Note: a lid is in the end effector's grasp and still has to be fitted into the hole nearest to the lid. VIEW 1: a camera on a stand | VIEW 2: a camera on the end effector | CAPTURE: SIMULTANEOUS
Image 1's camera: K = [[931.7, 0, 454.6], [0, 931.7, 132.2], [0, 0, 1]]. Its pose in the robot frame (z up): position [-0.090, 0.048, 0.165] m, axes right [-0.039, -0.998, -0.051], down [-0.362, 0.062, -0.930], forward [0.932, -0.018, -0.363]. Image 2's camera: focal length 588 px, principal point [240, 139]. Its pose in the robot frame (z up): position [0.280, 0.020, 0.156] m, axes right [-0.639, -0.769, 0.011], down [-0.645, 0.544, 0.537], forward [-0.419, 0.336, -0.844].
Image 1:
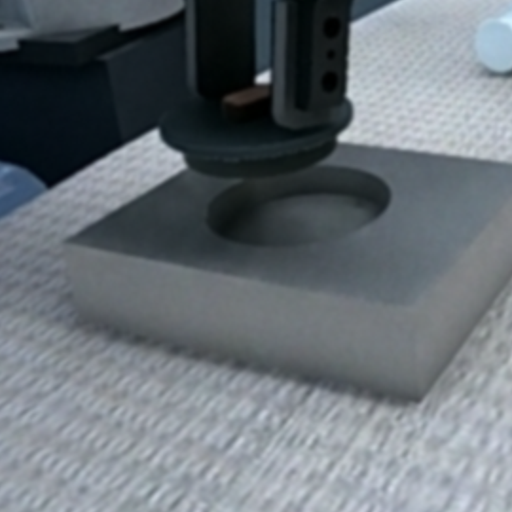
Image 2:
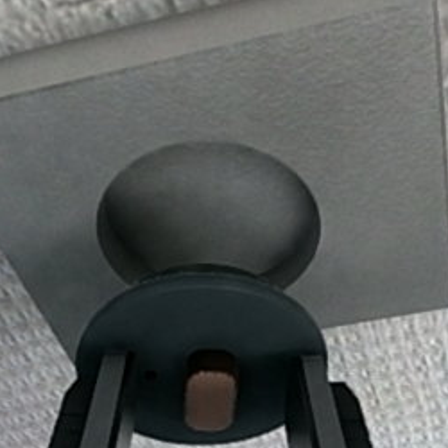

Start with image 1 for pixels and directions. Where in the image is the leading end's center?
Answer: [261, 148]

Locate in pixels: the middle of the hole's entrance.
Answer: [299, 202]

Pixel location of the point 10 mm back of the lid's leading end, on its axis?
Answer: [258, 119]

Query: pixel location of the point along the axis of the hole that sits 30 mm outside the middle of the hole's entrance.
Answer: [288, 120]

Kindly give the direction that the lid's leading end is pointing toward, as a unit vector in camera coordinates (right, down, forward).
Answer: [0.03, 0.93, 0.36]

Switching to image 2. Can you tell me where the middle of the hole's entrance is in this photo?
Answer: [208, 234]

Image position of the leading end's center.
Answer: [204, 332]

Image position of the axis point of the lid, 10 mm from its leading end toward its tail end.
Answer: [203, 365]

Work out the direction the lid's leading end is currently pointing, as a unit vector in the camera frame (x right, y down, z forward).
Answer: [-0.03, -0.53, 0.85]

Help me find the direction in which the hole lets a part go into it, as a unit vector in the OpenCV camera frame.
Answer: [-0.01, -0.54, 0.84]

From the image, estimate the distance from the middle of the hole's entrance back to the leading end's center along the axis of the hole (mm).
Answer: 24.0

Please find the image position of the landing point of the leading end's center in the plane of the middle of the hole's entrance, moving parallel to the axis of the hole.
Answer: [207, 265]

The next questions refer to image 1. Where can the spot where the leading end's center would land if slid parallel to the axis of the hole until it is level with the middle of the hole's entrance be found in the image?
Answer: [270, 215]

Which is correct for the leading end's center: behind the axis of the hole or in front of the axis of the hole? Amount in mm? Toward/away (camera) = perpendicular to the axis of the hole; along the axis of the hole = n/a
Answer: 7.1 mm in front

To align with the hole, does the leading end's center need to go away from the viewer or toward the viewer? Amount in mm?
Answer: 7.1 mm away

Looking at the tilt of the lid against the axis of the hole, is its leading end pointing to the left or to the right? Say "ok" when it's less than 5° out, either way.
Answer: ok

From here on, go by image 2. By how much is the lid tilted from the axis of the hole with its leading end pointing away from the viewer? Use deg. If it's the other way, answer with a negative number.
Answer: 1
